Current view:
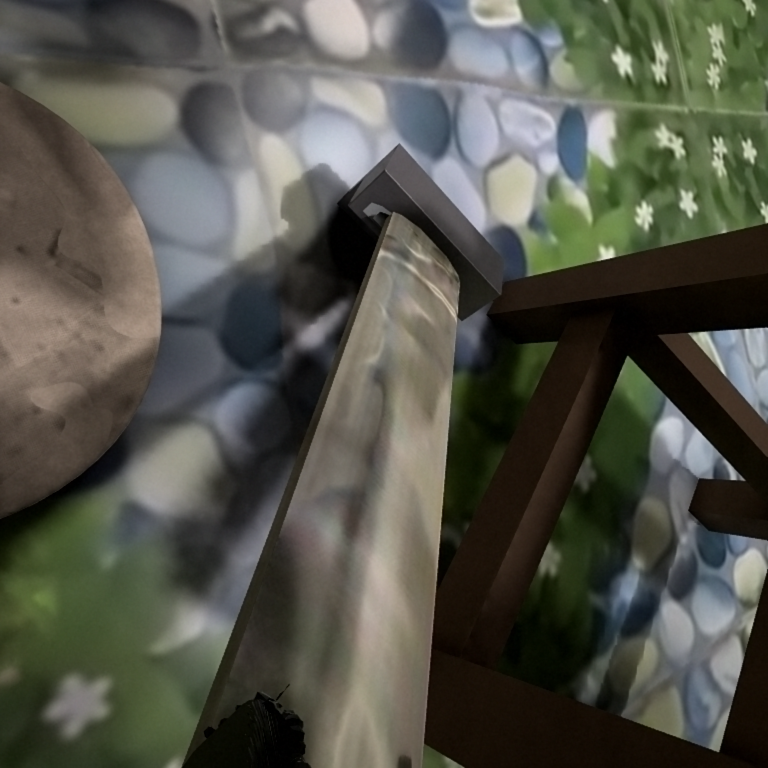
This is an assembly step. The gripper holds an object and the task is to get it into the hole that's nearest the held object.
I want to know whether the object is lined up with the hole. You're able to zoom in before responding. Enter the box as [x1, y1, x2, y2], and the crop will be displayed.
[150, 150, 550, 550]
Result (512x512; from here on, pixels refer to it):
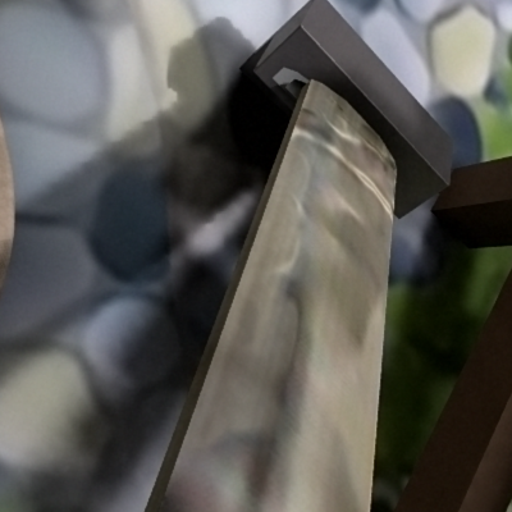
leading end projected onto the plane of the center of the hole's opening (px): (357, 117)
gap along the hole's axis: 0.73 cm
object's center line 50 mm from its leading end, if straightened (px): (332, 198)
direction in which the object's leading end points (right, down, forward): [0.14, -0.58, 0.80]
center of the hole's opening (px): (337, 124)
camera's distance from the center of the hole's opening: 28.8 cm
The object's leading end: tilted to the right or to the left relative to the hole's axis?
left
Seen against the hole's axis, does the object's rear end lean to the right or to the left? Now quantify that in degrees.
right, 2 deg
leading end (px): (354, 126)
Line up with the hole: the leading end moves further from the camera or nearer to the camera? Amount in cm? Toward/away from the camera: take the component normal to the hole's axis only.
further, 0.54 cm
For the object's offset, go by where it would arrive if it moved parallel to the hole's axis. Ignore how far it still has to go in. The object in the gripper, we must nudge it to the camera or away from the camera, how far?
Away from the camera, 5.4 mm.
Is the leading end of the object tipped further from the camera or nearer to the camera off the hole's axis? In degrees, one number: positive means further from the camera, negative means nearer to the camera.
5
